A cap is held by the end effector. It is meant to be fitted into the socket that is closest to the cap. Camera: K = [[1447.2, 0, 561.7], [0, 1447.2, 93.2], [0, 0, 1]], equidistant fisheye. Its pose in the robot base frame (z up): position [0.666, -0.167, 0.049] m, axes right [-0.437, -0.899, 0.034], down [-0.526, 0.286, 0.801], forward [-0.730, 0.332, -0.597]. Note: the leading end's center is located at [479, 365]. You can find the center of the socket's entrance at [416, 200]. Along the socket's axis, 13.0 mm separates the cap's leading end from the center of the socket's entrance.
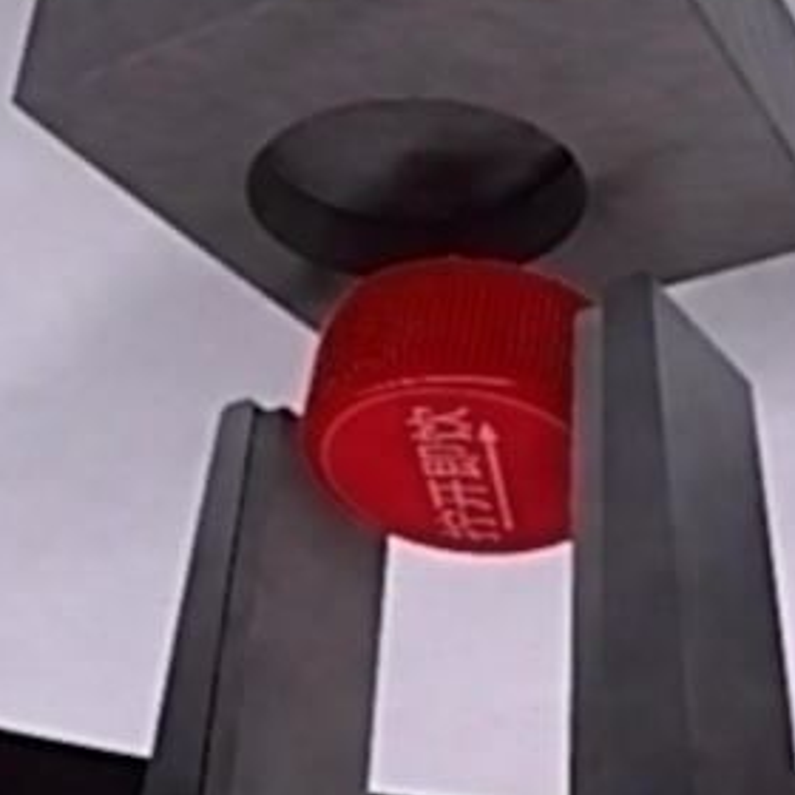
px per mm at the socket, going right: 10.8
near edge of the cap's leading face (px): [488, 256]
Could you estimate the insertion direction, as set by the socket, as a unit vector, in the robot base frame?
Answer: [0.00, 0.00, -1.00]
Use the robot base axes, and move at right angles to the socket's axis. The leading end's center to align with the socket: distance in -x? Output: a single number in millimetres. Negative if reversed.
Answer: -9.9
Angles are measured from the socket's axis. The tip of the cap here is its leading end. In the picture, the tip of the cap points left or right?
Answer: right
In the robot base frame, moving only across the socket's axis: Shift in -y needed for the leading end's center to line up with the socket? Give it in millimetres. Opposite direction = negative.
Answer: -1.1
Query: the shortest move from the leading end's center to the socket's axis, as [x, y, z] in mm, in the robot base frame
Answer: [9.9, 1.1, 0.0]
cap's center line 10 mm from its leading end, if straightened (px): [480, 466]
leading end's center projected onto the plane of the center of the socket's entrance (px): [479, 245]
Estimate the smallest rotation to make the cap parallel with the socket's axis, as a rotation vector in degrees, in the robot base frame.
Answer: [0, -15, 0]
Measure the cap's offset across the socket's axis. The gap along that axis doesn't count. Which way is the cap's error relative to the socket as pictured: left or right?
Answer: Right
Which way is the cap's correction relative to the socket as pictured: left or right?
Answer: Left
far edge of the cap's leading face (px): [472, 458]
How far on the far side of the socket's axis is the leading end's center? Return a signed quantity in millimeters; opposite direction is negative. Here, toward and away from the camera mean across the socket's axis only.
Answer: 8.0
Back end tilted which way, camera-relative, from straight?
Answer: Toward the camera.
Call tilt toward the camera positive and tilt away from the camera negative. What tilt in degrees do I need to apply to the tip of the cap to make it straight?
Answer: +13°
